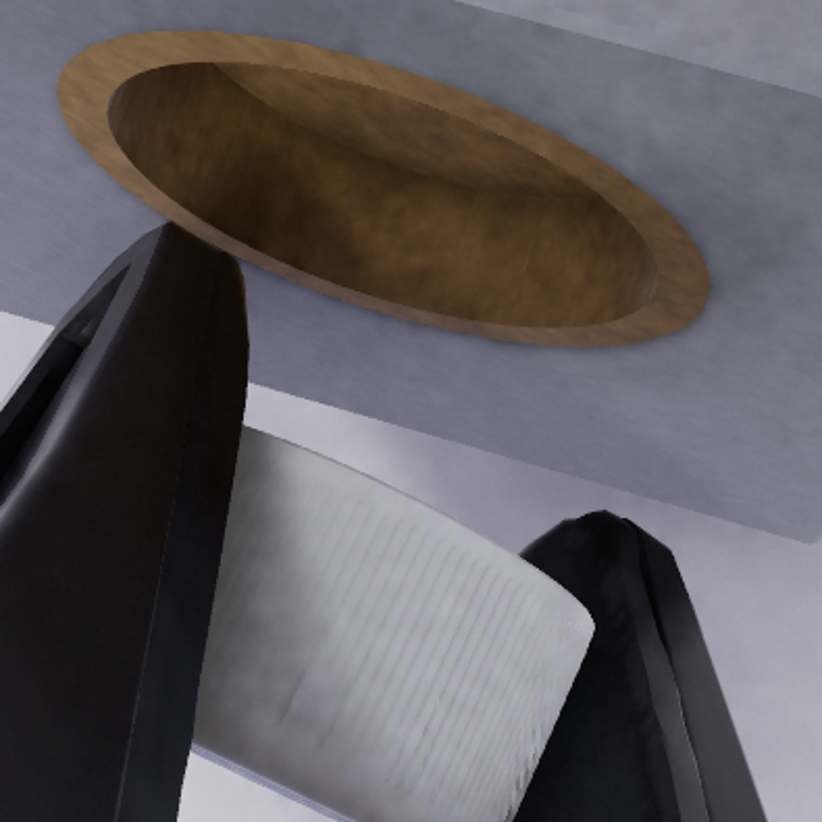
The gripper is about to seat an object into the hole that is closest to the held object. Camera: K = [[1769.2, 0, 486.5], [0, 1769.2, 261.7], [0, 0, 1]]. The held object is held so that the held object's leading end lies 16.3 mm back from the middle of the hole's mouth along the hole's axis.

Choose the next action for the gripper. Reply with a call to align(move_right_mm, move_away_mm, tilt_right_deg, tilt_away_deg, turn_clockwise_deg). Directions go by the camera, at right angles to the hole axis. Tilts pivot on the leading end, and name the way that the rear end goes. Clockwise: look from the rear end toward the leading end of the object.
align(-5.0, -8.6, 8, -1, 0)

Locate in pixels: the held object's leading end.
[364, 524]

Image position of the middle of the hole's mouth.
[380, 210]

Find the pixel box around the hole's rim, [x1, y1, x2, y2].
[107, 62, 657, 327]

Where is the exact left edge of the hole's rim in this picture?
[107, 119]

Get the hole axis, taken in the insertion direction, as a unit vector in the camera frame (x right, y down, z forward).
[0.28, -0.90, 0.33]

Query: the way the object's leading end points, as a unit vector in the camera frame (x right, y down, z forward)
[0.41, -0.86, 0.32]

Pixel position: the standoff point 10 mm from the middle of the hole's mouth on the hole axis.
[327, 367]

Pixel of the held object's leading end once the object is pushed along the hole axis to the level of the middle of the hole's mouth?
[443, 279]
